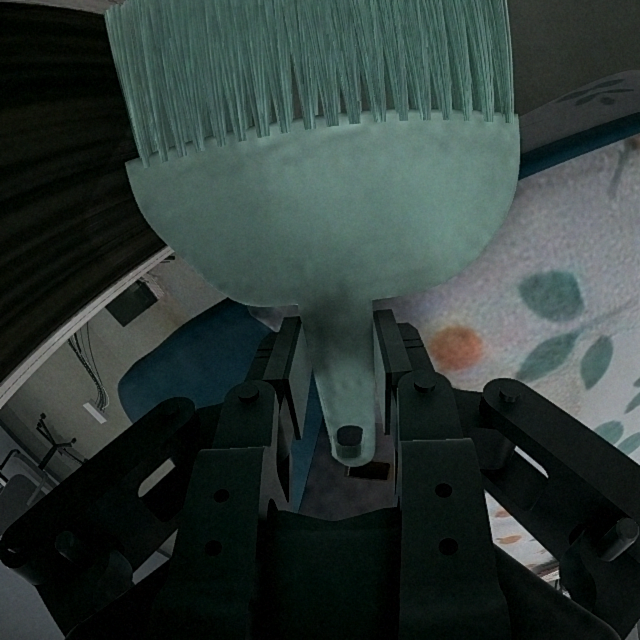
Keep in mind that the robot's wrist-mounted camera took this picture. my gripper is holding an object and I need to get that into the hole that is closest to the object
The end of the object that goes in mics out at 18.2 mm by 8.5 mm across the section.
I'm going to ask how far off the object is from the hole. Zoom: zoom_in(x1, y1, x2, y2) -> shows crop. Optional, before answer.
zoom_in(280, 350, 440, 510)
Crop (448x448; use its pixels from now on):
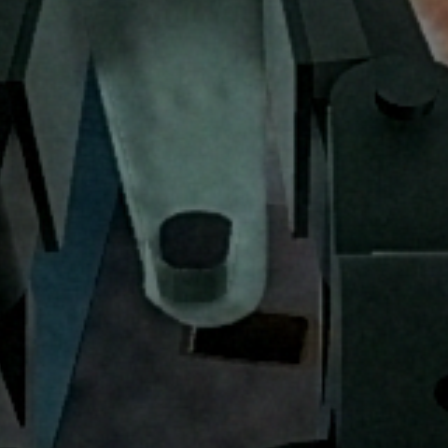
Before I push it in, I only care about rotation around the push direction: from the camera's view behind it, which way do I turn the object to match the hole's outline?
Clockwise
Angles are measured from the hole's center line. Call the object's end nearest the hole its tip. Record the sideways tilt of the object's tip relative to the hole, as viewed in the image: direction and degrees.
Right, 8°
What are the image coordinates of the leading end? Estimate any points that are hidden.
(211, 310)
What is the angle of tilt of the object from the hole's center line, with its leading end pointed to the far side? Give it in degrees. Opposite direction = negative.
-4
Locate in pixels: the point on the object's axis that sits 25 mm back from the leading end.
(201, 205)
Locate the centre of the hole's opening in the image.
(251, 335)
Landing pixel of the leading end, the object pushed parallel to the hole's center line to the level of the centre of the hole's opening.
(208, 336)
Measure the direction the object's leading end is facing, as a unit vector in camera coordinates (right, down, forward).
[0.13, 0.88, 0.46]
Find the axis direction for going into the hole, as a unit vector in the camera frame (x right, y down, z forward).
[0.02, 0.84, 0.55]
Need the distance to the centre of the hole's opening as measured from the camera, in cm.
16.0 cm
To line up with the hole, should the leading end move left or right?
Right
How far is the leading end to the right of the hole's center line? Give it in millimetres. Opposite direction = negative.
-7.0
